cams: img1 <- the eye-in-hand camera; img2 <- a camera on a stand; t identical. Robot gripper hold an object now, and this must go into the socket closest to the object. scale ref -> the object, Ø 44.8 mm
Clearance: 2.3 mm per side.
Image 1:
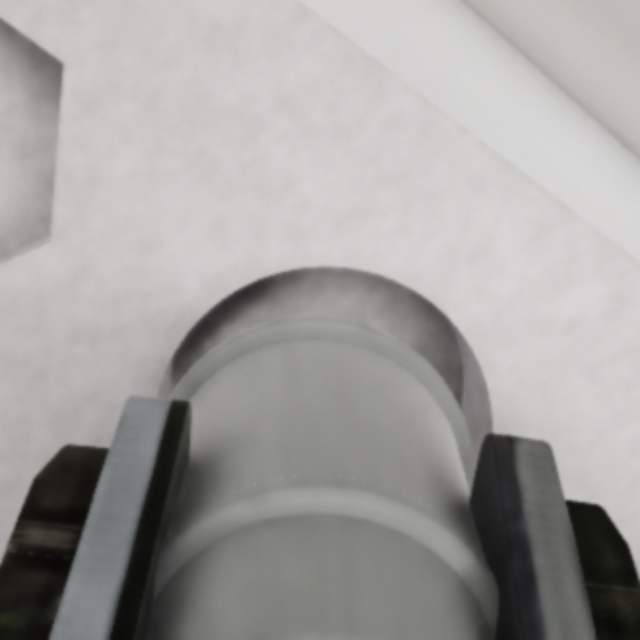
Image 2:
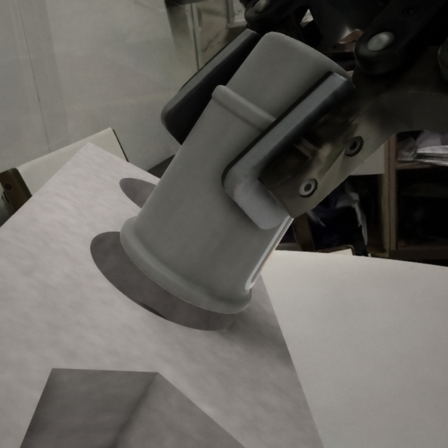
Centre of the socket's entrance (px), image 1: (324,433)
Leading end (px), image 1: (311,468)
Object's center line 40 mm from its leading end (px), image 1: (317,613)
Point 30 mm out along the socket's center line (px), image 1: (335,520)
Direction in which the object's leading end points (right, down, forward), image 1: [-0.03, -0.16, 0.99]
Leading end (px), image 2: (184,267)
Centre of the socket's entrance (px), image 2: (164,276)
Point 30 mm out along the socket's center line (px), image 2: (212,193)
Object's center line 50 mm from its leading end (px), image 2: (271,122)
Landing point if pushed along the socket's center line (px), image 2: (175,281)
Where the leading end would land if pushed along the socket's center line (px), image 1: (310,455)
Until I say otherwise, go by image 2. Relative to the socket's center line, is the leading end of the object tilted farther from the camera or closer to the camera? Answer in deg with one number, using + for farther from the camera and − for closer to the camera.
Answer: 1
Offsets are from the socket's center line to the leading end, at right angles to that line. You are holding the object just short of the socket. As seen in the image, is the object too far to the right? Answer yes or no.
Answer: Yes
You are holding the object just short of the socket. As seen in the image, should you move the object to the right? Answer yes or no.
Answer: No
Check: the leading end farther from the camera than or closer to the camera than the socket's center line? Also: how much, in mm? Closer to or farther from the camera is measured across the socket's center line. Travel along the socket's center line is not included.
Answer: Farther, 1.1 mm
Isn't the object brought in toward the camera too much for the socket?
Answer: No
